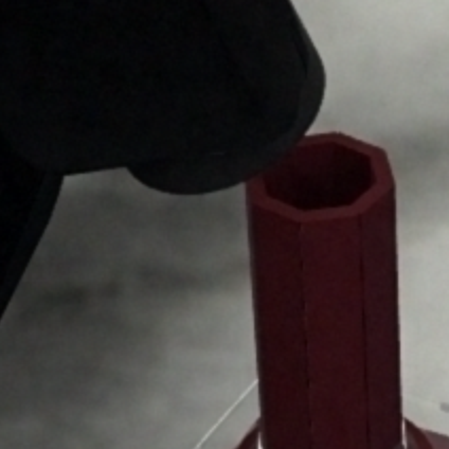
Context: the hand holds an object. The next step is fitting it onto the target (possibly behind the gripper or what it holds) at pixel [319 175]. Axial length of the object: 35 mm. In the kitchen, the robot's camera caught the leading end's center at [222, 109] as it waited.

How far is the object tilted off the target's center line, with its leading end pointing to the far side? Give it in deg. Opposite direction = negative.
11
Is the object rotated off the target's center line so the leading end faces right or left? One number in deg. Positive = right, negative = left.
18
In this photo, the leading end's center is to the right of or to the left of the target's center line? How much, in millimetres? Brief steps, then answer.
Leading end at [222, 109], target at [319, 175]
Gap along the axis ≈ 14.4 mm
Pushed straight on, it lands at [233, 261]
Its miss has a component of 90.8 px left
Scale that way ≈ 12.48 px/mm
Offset = 90.8 / 12.48 = 7.3 mm
Answer: 7.3 mm left
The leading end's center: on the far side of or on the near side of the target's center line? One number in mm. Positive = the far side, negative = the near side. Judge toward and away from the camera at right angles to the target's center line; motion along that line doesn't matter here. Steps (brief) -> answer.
Leading end at [222, 109], target at [319, 175]
Gap along the axis ≈ 14.4 mm
Pushed straight on, it lands at [233, 261]
Its miss has a component of 79.4 px to the near side
Scale that way ≈ 7.47 px/mm
Offset = 79.4 / 7.47 = 10.6 mm
Answer: -10.6
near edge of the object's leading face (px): [232, 189]
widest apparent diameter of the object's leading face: 224 px
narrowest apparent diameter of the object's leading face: 149 px
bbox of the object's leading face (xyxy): [119, 26, 326, 197]
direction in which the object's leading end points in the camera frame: [0.30, 0.68, 0.67]
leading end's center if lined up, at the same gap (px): [311, 28]
